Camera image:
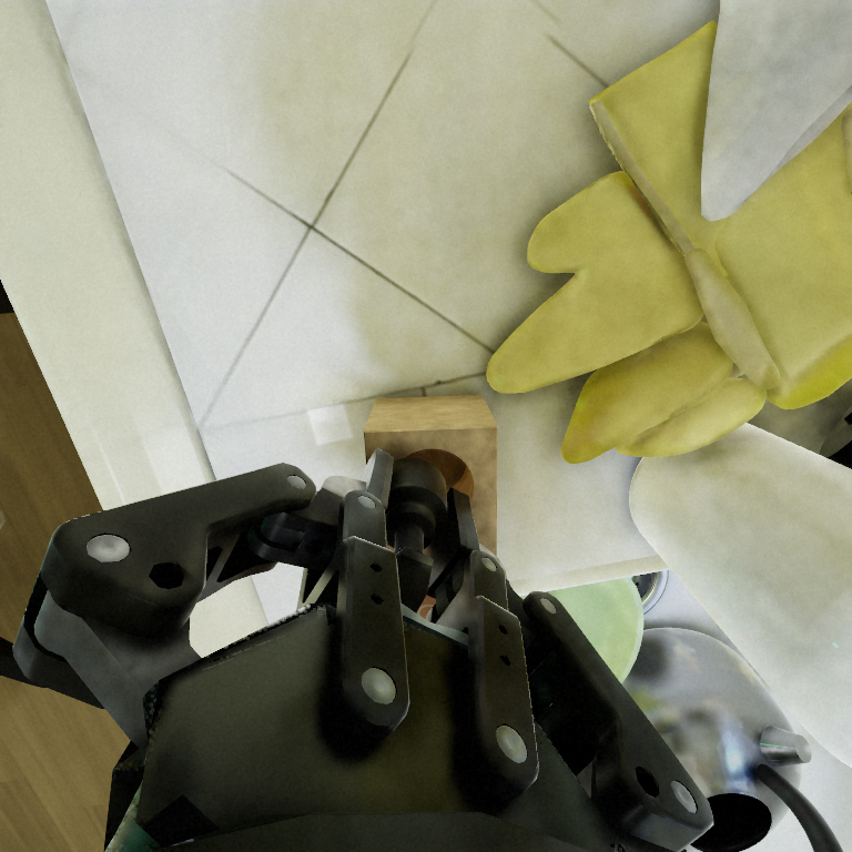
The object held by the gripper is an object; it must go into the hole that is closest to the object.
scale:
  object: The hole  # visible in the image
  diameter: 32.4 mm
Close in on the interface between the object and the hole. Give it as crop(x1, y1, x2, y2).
crop(310, 390, 530, 610)
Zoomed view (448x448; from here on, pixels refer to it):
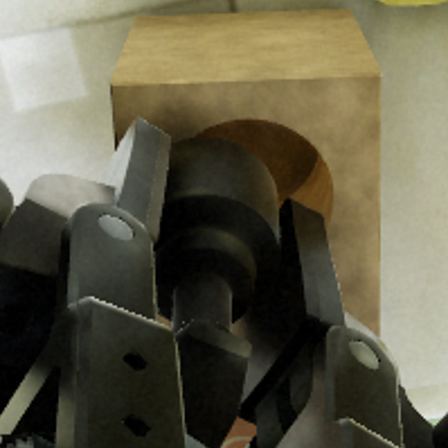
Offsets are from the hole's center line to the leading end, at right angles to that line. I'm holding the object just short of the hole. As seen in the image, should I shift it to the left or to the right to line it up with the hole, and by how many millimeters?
To the right, 8 mm
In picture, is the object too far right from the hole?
No
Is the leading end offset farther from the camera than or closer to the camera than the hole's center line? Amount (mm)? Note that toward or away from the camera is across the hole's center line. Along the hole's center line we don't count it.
1 mm closer
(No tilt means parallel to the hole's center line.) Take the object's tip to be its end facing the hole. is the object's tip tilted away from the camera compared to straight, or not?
no
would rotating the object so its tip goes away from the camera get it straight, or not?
yes
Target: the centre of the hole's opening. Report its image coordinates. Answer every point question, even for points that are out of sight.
[248, 199]
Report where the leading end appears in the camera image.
[205, 201]
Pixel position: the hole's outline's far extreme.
[246, 276]
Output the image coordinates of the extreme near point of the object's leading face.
[205, 134]
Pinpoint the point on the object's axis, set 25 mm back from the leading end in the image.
[200, 275]
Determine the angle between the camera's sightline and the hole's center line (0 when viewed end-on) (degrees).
25
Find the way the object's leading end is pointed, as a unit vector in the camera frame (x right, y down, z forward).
[0.00, -0.35, 0.94]
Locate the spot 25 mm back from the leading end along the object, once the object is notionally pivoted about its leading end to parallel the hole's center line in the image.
[201, 267]
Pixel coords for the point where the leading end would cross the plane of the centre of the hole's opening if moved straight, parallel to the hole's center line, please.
[205, 195]
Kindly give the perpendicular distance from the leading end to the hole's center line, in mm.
8
